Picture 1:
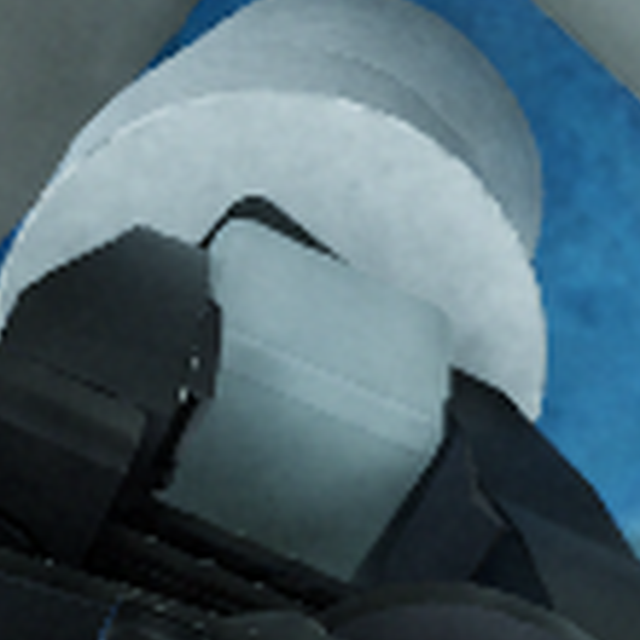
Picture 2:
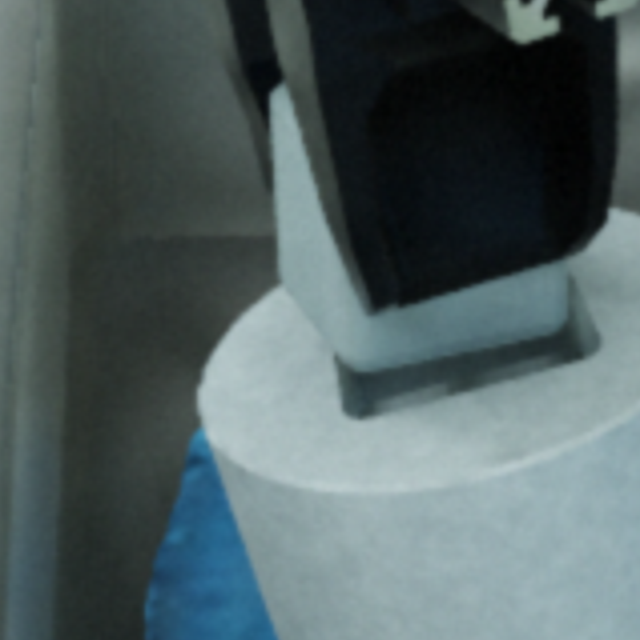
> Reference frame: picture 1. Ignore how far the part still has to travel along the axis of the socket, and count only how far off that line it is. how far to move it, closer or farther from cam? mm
farther, 2 mm
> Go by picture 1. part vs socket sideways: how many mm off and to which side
3 mm, right
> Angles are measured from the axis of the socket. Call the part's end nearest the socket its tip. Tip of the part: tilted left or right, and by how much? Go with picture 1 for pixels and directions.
Right by 6°
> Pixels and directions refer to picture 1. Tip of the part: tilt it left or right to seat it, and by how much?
Left by 6°
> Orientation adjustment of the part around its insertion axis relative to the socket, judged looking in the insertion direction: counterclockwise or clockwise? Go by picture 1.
clockwise
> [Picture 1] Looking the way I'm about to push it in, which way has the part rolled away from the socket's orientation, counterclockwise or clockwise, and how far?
Counterclockwise, 15°.
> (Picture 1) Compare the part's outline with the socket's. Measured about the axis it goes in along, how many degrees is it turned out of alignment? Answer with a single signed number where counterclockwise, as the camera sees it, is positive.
+15 degrees
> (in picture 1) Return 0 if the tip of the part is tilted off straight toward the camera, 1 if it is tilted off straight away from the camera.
0
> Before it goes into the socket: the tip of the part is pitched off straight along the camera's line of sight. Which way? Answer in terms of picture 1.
Toward the lens
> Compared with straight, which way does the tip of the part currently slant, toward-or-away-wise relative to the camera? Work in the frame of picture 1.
Toward the camera
